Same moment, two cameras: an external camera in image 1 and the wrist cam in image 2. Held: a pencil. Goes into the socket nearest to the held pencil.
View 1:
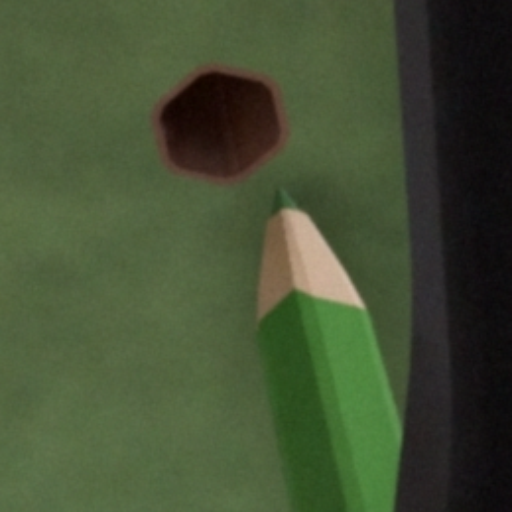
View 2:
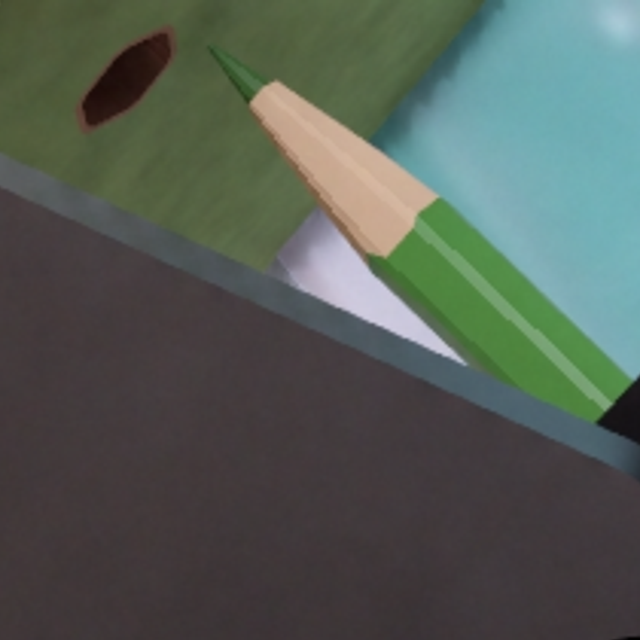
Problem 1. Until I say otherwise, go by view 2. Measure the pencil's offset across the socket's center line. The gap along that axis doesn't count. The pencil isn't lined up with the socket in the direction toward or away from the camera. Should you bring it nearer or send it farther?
Nearer

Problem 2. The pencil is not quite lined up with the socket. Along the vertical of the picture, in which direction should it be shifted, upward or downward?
Downward
